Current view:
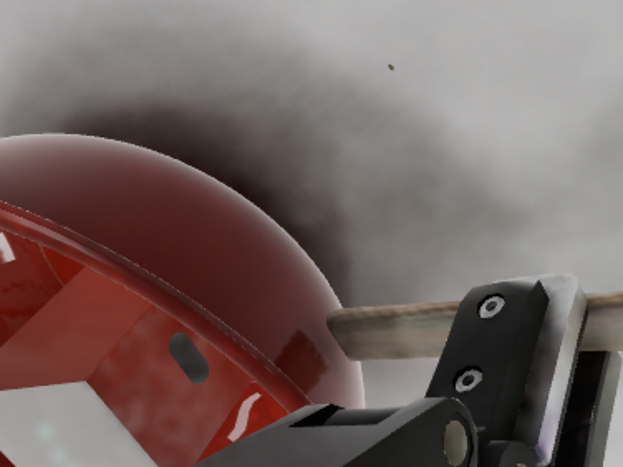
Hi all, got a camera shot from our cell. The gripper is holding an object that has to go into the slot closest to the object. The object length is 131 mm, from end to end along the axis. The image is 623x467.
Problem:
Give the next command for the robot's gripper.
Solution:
Swing the object's tail end 3° up in the image and 3° away from the camera, pivoting on its leading end. Move the object 1 mm down in the image and 3 mm towards the camera. Then slide it straight in.
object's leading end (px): [340, 335]
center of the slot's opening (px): [189, 358]
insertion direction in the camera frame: [-0.86, 0.20, 0.48]
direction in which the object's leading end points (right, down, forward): [-0.83, 0.15, 0.54]
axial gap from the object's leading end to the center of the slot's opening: 44 mm
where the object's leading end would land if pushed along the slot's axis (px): [200, 353]
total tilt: 5°
